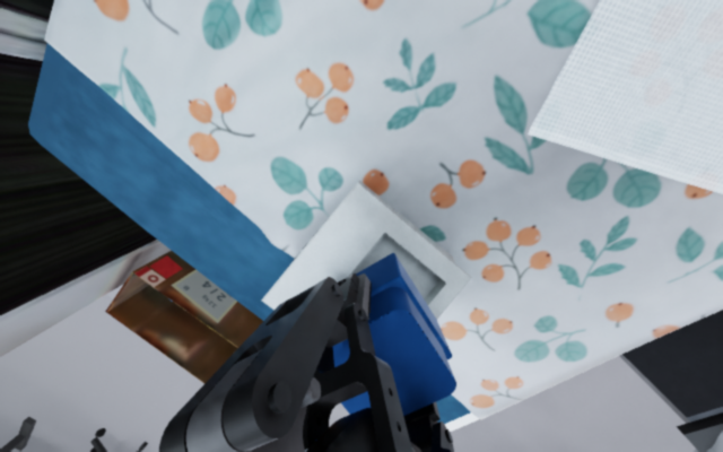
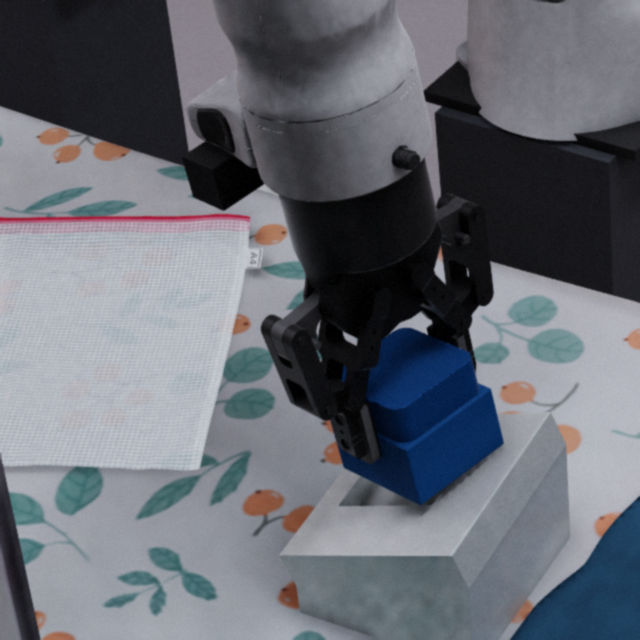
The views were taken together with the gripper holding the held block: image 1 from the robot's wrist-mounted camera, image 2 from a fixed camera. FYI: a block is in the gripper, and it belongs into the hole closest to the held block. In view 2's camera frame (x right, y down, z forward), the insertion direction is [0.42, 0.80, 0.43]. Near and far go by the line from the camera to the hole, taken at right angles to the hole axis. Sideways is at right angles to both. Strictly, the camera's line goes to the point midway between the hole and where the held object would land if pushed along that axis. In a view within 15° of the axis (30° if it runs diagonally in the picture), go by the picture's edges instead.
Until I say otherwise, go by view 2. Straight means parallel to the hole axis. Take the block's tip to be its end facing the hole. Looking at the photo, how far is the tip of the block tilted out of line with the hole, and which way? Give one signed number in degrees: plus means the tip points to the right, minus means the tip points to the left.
-10°
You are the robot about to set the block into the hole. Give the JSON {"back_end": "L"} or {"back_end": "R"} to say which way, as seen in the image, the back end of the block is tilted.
{"back_end": "R"}
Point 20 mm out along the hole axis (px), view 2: [397, 438]
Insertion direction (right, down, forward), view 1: [-0.07, -0.07, 1.00]
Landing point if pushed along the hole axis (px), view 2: [430, 469]
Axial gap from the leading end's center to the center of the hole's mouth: 9 mm
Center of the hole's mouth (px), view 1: [390, 289]
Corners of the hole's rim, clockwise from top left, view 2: [393, 432], [486, 428], [432, 505], [337, 506]
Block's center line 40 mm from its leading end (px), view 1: [381, 346]
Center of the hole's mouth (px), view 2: [412, 467]
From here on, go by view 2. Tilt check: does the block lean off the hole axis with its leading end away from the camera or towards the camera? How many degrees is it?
Away, 6°
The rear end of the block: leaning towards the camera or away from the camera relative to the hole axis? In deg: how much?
Towards, 6°
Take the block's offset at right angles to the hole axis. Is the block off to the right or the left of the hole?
It's off to the right.
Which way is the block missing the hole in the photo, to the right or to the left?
It's missing it to the right.
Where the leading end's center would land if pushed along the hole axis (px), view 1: [376, 301]
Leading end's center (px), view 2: [423, 456]
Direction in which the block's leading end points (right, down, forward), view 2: [0.23, 0.82, 0.52]
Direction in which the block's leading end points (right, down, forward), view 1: [0.03, -0.26, 0.97]
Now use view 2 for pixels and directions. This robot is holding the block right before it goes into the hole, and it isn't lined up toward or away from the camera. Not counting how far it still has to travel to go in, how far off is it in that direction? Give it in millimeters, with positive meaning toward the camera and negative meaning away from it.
+11 mm
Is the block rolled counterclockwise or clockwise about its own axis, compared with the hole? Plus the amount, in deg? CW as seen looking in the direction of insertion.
Clockwise, 18°
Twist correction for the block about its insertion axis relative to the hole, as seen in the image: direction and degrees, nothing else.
counterclockwise 18°
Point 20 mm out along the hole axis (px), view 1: [395, 299]
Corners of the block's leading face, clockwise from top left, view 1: [319, 293], [393, 251], [436, 318], [365, 354]
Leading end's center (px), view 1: [378, 306]
